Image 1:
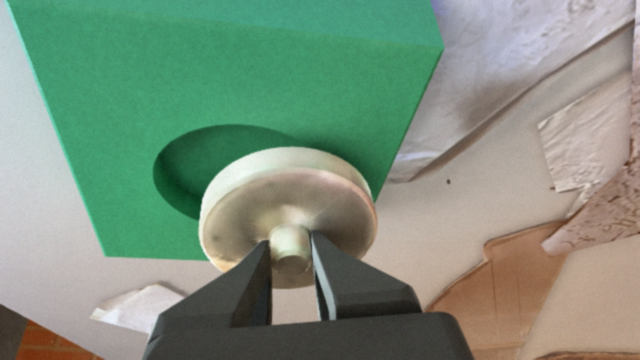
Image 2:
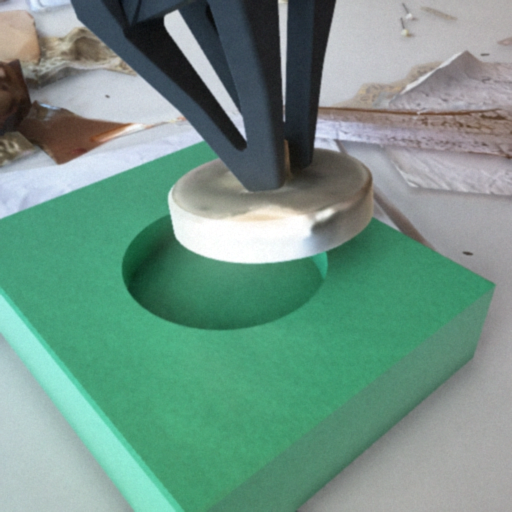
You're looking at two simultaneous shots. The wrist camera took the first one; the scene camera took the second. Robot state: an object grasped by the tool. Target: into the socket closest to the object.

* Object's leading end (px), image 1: (288, 212)
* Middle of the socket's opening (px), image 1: (242, 184)
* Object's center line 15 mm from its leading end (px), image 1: (290, 239)
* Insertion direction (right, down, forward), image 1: [-0.04, -0.80, 0.61]
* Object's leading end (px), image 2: (272, 216)
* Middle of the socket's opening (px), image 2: (225, 257)
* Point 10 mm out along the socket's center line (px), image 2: (224, 234)
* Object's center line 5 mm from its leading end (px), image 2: (271, 203)
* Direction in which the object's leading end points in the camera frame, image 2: [0.11, 0.88, 0.47]
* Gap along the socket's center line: 10.1 mm
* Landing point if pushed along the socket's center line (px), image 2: (272, 240)
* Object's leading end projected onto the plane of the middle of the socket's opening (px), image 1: (288, 192)
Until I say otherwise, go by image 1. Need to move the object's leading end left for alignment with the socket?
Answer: Yes
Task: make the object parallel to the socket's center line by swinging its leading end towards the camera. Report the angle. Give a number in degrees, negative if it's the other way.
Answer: 11.2
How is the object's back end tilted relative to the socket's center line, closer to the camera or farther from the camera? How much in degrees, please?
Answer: 11.2 degrees closer
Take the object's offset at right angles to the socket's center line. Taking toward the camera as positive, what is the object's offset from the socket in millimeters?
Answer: -4.3 mm
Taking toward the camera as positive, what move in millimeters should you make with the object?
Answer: 4.3 mm
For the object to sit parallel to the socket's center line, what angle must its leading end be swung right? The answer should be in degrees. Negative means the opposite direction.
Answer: 2.2
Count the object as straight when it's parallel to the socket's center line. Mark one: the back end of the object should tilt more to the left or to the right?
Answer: left
